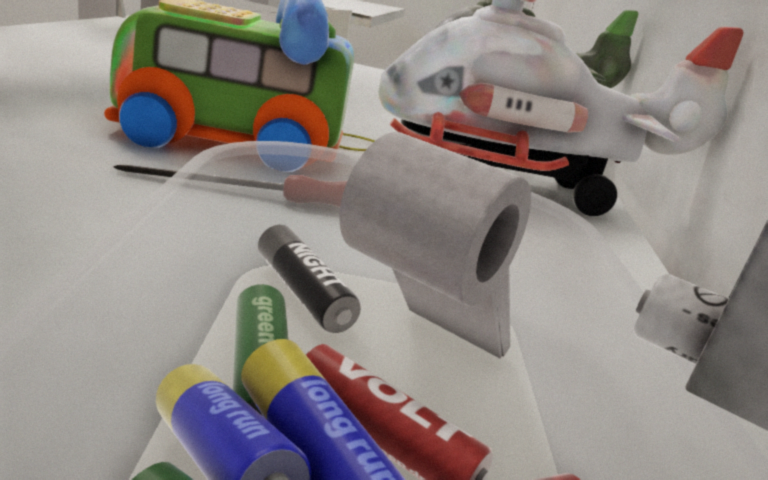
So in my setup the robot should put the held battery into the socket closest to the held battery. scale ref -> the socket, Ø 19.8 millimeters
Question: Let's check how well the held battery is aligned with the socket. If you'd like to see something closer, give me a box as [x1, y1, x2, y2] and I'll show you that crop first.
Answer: [338, 0, 768, 430]
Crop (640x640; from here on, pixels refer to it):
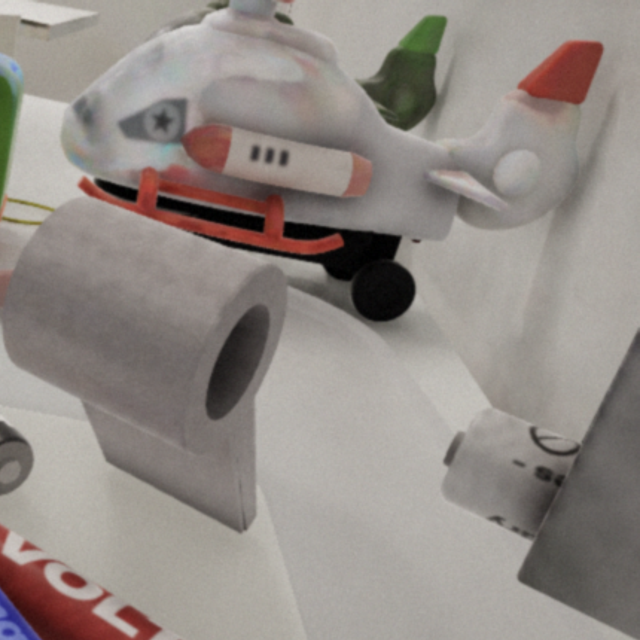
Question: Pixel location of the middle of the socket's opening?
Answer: [238, 362]
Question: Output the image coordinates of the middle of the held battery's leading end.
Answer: [451, 447]
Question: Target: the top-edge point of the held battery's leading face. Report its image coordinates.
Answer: [472, 404]
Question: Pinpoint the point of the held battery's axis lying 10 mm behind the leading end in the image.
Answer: [528, 481]
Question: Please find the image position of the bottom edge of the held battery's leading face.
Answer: [430, 490]
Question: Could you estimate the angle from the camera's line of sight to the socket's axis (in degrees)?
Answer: 72
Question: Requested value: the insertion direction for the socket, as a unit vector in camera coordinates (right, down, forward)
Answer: [-0.79, -0.38, 0.47]
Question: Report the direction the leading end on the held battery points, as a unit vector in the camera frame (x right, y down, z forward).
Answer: [-0.79, -0.39, 0.47]
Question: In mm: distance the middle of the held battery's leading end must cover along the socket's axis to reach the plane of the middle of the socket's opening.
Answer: 34 mm
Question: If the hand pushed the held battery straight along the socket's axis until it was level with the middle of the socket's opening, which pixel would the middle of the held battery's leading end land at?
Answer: [229, 352]
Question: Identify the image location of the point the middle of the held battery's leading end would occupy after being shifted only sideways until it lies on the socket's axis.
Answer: [452, 455]
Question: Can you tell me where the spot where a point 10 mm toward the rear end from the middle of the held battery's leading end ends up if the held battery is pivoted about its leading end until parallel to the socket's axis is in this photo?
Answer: [528, 480]
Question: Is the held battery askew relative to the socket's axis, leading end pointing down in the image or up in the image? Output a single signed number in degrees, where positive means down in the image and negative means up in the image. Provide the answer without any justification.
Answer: -1
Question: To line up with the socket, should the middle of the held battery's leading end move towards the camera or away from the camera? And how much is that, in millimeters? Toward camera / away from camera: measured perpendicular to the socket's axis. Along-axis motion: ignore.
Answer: 6 mm away
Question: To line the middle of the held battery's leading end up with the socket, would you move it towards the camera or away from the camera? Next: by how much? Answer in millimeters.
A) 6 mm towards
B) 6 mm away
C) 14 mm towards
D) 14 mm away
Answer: B
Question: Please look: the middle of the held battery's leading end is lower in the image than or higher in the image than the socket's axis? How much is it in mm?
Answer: 1 mm higher
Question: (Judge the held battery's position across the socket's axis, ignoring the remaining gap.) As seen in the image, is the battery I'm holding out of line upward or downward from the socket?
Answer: upward
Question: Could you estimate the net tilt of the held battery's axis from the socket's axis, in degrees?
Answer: 1
